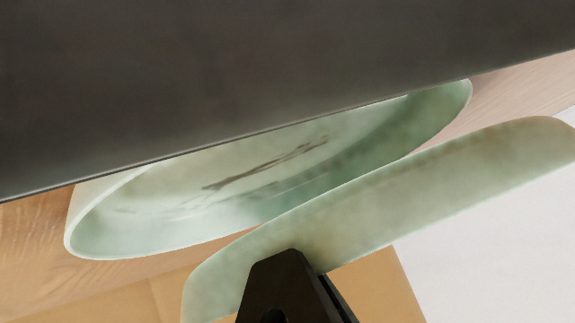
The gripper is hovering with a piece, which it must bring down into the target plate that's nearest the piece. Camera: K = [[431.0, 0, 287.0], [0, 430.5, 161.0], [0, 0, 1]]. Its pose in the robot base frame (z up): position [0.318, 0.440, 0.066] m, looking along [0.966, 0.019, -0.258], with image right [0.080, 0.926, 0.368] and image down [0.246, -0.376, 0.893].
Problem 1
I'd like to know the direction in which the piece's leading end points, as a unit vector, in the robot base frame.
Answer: [0.00, -0.02, -1.00]

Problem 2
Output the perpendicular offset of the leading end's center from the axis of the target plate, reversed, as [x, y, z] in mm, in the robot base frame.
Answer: [-3.3, -31.0, 0.0]

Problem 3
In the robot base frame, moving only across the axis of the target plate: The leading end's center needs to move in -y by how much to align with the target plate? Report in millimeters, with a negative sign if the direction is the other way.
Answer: 31

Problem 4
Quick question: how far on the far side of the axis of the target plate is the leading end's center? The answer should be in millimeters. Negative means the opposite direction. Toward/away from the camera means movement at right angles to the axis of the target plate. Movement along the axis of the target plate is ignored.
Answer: 5

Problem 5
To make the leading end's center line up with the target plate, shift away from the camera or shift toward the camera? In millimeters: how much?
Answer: toward, 5 mm

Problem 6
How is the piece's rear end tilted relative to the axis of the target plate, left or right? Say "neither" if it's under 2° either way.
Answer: neither

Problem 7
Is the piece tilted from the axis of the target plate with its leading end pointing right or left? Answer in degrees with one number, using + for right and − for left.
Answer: -1
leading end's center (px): (359, 204)
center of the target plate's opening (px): (280, 185)
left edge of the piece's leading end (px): (203, 273)
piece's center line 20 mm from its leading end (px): (378, 244)
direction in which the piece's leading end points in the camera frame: [-0.39, -0.88, 0.26]
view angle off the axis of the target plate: 78°
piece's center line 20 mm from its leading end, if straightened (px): (377, 244)
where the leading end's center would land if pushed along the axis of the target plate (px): (340, 162)
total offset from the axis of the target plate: 31 mm
